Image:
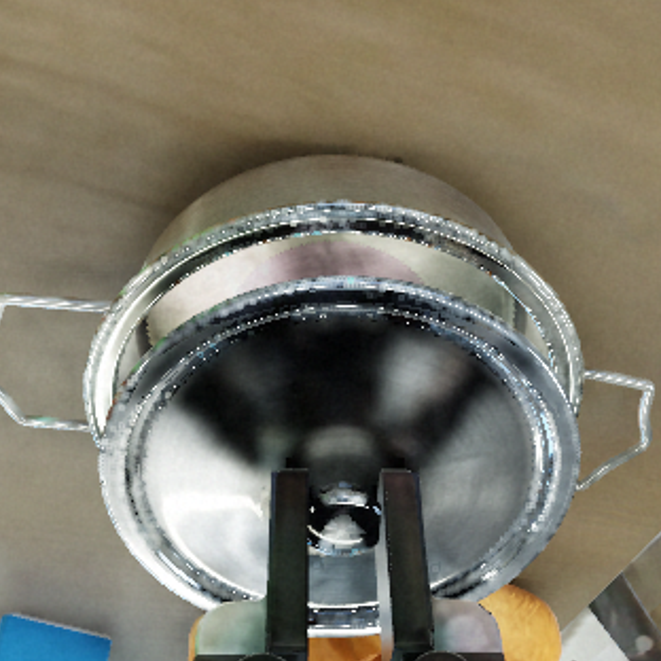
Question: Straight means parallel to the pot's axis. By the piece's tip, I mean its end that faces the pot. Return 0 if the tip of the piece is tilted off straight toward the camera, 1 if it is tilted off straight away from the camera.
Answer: 1
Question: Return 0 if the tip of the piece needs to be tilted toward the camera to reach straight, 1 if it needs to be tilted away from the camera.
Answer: 0
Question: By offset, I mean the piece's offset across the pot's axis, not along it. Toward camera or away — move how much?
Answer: 10.3 mm toward the camera.
